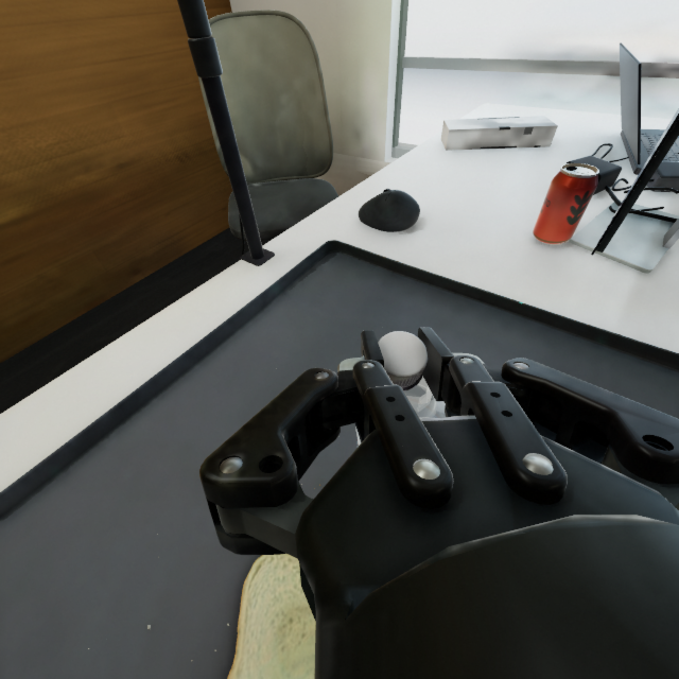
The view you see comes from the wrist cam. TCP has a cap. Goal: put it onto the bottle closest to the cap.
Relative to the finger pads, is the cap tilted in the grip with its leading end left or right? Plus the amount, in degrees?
0°

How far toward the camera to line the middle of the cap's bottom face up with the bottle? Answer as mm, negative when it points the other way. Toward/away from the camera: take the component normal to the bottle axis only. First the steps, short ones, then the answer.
Leading end at (396, 367), bottle at (413, 382)
Gap along the axis ≈ 7.1 mm
Pushed straight on, it lands at (395, 375)
Its miss has a component of 3.8 px away from the camera
Scale that way ≈ 1.5 px/mm
Offset = 3.8 / 1.5 = 2.5 mm
Answer: 2.5

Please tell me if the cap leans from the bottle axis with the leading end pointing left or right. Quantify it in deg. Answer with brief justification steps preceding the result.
Leading end at (396, 367)
10 mm back along its center line: (399, 358)
If it were straight, that would be at (398, 355)
The difference has a component of 2.0 px right
At about 2.03 px/mm, that's 2.0 / 2.03 = 1.0 mm
Its back end leans asin(1.0 / 10) = 6° that way, so its leading end points left
Answer: left, 6°

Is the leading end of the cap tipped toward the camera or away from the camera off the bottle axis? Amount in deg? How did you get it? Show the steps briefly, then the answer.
If it were straight, the cap would be seen about 38° from end-on
It's seen about 27° from end-on
Its back end leans 38 - 27 = 11° toward the camera, so its leading end points away from the camera
Answer: away, 11°
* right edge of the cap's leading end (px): (423, 373)
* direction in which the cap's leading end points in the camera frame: [0.01, 0.51, 0.86]
